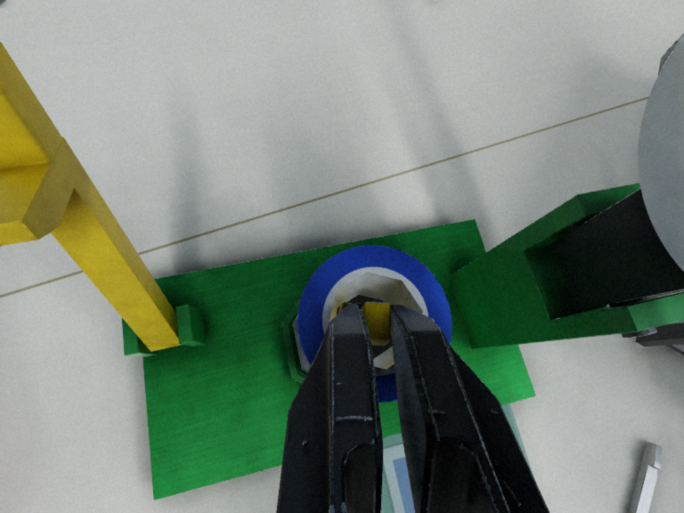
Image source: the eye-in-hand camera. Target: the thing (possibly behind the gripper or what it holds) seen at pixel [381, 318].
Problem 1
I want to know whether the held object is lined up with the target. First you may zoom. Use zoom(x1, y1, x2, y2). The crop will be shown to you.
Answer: zoom(310, 290, 430, 410)
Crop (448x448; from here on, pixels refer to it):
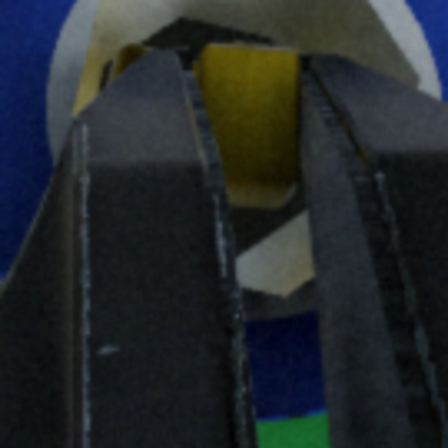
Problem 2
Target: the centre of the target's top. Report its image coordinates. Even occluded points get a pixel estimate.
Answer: [265, 105]
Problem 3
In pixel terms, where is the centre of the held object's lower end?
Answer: [242, 139]
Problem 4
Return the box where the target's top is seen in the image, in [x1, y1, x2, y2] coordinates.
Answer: [212, 36, 316, 176]
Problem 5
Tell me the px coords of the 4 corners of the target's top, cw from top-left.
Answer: [226, 36], [316, 49], [305, 176], [212, 163]
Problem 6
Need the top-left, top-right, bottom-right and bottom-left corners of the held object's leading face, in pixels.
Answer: [196, 69], [293, 76], [289, 212], [188, 204]
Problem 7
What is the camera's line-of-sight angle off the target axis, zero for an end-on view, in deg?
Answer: 13.3
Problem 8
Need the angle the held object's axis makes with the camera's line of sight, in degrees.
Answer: 15.3
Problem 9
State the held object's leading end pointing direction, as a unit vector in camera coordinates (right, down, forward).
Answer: [0.02, 0.43, 0.90]
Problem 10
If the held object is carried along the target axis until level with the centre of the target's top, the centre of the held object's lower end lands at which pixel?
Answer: [224, 149]
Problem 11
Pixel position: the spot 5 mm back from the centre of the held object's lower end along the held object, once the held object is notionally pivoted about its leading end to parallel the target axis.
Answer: [253, 132]
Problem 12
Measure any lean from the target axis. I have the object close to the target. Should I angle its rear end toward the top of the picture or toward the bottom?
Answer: Bottom
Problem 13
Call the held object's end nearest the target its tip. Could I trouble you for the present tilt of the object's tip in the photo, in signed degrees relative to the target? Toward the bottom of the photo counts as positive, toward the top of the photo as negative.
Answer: +9.0°
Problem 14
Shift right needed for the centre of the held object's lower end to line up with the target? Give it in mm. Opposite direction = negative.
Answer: 3.7
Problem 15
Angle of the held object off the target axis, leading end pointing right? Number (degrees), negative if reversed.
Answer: 6.1
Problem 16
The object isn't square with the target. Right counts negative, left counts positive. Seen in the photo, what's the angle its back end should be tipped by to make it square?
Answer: -6.1°
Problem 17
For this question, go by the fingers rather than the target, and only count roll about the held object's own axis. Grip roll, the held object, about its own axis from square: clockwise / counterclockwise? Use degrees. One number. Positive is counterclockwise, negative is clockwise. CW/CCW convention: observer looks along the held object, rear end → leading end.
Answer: -6.3
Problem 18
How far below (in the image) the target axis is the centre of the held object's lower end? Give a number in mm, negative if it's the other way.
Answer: 3.8
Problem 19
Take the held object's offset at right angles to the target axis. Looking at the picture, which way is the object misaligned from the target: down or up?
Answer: Down
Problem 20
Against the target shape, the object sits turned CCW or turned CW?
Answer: CCW
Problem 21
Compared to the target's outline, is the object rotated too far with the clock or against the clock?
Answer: against
